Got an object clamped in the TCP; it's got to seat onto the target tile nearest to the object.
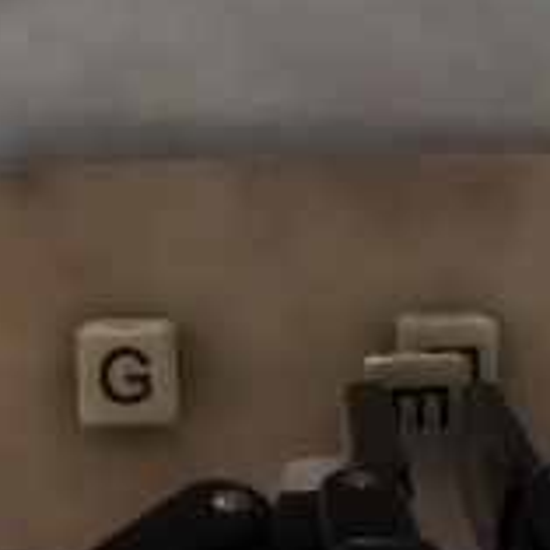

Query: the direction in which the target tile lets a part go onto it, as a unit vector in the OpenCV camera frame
[0.02, -0.03, 1.00]
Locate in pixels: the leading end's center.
(413, 404)
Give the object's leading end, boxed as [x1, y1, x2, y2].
[361, 351, 463, 456]
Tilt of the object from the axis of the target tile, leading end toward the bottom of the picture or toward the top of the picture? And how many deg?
Hard to tell from this view: somewhere between 9 degrees up and 25 degrees down. A closer look or another angle would help.
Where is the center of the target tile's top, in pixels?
(452, 366)
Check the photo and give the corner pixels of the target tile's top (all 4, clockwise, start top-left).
(405, 321), (497, 318), (498, 411), (406, 415)
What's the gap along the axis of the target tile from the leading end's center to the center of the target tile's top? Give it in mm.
Hard to tell when looking along the axis: probably 1 to 21 mm. A side view would help.
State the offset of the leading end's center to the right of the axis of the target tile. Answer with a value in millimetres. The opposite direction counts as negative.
-10.1
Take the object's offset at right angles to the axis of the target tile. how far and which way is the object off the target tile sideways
10.1 mm left
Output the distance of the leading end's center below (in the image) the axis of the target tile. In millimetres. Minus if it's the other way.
5.7
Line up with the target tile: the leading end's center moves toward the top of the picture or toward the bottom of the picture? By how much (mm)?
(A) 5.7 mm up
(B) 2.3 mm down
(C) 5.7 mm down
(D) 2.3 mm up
A
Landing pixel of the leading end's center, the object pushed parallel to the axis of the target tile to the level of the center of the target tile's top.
(403, 394)
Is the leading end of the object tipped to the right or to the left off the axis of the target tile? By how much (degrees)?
Can't tell exactly from this view: somewhere between 23 degrees left and 11 degrees right. I'd look again from closer, or from another side.
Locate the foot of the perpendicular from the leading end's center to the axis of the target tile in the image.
(465, 374)
